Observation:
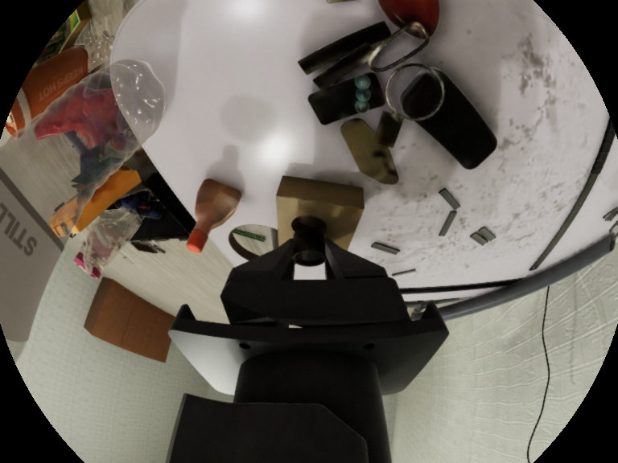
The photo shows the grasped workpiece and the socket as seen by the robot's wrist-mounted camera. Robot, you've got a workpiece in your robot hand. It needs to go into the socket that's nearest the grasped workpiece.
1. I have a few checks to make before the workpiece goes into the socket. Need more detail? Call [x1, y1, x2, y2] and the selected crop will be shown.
[270, 200, 370, 300]
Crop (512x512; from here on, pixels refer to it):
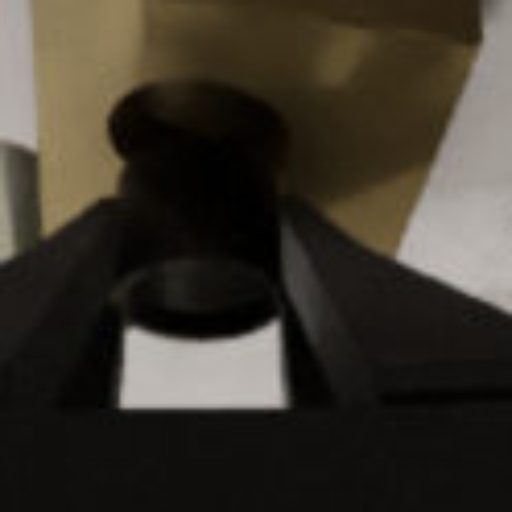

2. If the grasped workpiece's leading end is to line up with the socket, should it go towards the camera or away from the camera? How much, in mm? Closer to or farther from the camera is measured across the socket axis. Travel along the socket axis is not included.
Towards, 7 mm

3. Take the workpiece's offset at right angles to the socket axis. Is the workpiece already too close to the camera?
No

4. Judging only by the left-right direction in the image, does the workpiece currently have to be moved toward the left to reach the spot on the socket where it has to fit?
Yes

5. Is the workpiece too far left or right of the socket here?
right

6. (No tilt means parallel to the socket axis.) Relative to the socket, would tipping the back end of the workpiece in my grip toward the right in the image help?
No

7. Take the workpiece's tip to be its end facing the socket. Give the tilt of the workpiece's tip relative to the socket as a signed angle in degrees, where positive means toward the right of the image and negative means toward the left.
-7.6°
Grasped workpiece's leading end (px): [199, 186]
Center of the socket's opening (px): [199, 140]
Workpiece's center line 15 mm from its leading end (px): [200, 276]
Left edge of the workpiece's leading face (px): [116, 182]
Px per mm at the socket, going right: 7.1
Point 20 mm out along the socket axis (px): [179, 260]
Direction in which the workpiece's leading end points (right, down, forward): [0.00, -0.81, 0.59]
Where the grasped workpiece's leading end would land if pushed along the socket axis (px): [202, 172]
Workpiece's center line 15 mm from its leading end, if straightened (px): [186, 274]
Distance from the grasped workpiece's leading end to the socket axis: 8 mm
